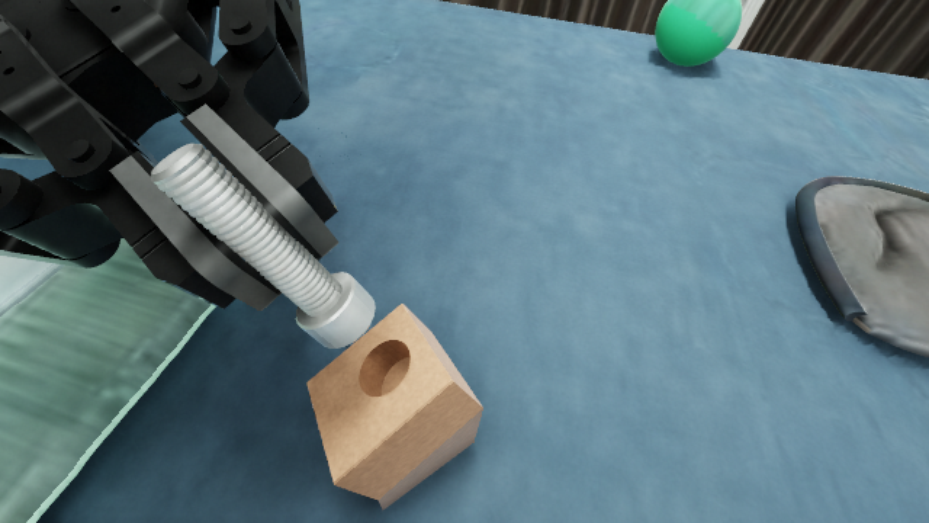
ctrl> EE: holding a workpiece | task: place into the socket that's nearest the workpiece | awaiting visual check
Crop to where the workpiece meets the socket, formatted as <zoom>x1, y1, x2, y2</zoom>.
<zoom>100, 60, 510, 470</zoom>
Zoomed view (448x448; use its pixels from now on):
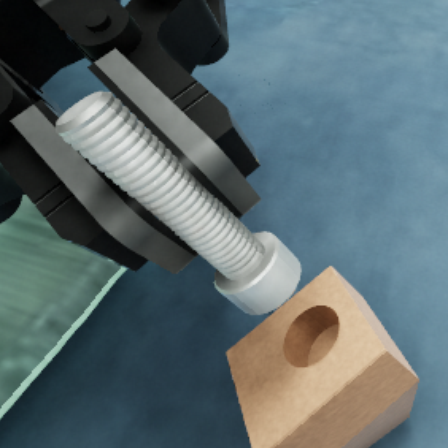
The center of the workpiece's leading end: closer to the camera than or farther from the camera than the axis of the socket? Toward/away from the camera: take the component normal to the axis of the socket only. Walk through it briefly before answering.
Leading end at [272, 285], socket at [310, 335]
Gap along the axis ≈ 20.8 mm
Pushed straight in, it lands at [323, 326]
Its miss has a component of 4.3 px closer to the camera
Scale that way ≈ 2.79 px/mm
Offset = 4.3 / 2.79 = 1.5 mm
Answer: Closer
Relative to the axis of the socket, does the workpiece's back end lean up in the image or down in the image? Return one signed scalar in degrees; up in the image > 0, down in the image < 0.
3
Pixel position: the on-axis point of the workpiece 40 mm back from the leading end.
[130, 154]
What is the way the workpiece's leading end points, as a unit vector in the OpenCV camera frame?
[0.39, 0.64, 0.67]
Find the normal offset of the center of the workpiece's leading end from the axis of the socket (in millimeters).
3.9 mm
